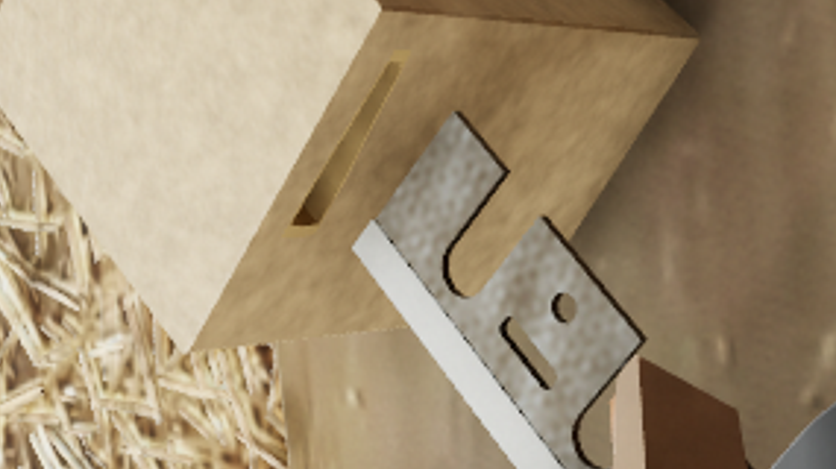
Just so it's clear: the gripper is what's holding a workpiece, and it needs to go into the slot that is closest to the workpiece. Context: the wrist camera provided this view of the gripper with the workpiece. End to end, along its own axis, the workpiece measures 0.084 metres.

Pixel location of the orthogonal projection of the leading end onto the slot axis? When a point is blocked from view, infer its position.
(385, 186)
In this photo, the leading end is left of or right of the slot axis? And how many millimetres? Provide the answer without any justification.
2.4 mm right
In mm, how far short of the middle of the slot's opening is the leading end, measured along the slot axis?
8.0 mm
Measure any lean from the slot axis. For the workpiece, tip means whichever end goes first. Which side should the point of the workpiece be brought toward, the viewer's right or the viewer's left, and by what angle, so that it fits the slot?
The viewer's left, 3°
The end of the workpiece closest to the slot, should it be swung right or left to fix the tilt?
It should be swung left.
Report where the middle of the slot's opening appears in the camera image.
(349, 146)
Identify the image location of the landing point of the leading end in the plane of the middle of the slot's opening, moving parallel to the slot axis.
(371, 141)
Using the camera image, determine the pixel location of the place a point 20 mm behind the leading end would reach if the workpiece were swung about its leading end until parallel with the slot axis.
(500, 286)
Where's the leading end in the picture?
(406, 181)
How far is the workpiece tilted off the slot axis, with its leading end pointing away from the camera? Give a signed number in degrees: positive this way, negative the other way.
-4
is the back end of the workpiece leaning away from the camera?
yes
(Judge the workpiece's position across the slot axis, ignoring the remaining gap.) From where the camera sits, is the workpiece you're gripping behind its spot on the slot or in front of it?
Behind
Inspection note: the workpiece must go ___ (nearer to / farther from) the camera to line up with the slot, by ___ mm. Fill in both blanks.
Nearer to, 2.5 mm
